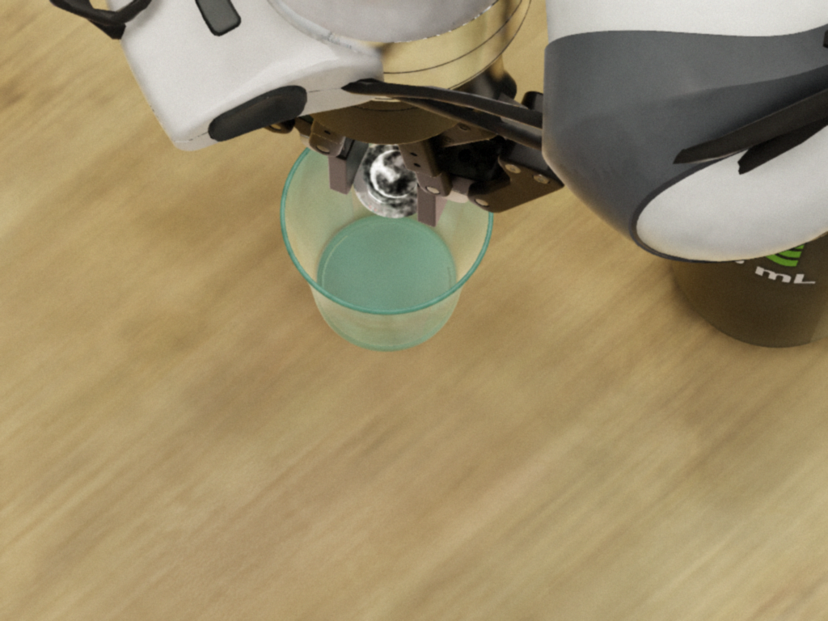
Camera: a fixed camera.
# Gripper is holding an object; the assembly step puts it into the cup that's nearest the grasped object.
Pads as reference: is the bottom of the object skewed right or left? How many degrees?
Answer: 0 degrees
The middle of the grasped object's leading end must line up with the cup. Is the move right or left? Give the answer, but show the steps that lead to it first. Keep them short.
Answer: Bottom at (395, 178), cup at (386, 212)
Gap along the axis ≈ 8.3 mm
Pushed straight in, it lands at (395, 185)
Its miss has a component of 8.4 px right
Scale that way ≈ 2.73 px/mm
Offset = 8.4 / 2.73 = 3.1 mm
Answer: left
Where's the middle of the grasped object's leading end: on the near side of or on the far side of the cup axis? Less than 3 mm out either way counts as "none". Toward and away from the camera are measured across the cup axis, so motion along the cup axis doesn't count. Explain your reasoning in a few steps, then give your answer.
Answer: Bottom at (395, 178), cup at (386, 212)
Gap along the axis ≈ 8.3 mm
Pushed straight in, it lands at (395, 185)
Its miss has a component of 26.7 px to the far side
Scale that way ≈ 2.56 px/mm
Offset = 26.7 / 2.56 = 10.4 mm
Answer: far side
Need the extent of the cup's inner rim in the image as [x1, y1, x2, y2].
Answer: [284, 117, 488, 309]
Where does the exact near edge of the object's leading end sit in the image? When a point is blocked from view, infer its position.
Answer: (395, 218)
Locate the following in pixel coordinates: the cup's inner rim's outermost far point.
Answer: (387, 117)
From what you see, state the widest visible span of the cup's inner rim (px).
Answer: 204
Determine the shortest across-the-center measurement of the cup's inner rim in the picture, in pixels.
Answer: 191
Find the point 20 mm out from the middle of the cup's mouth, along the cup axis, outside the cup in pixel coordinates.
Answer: (386, 193)
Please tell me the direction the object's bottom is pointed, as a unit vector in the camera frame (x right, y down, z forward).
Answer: [0.01, 0.31, 0.95]
